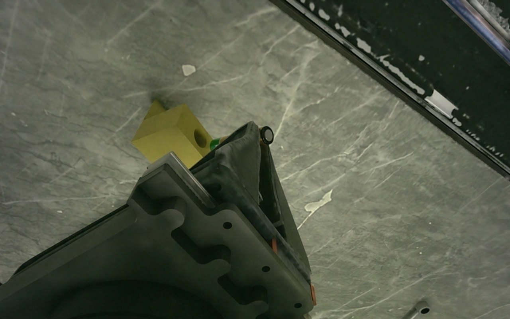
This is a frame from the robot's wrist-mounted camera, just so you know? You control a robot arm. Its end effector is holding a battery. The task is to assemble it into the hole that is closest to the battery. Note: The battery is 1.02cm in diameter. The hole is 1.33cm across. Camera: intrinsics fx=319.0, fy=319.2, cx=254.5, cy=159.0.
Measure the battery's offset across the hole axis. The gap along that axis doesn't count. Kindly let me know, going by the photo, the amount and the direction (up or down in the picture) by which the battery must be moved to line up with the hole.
Up, 8.3 mm
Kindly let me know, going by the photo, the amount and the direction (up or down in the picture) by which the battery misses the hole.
Down, 8.3 mm
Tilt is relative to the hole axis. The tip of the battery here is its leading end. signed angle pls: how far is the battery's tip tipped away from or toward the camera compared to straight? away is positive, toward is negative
+19°
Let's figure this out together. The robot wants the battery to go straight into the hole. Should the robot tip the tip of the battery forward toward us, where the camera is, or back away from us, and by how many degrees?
Forward toward us, 19 degrees.
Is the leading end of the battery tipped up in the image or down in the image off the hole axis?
Up
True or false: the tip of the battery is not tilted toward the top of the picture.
False
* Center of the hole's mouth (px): (200, 138)
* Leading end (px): (214, 147)
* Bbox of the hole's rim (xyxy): [194, 128, 206, 148]
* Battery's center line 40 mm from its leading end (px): (262, 136)
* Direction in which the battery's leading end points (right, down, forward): [-0.74, 0.12, 0.66]
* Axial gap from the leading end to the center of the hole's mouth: 7.7 mm
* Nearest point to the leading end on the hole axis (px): (210, 134)
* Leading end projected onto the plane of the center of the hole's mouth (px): (204, 150)
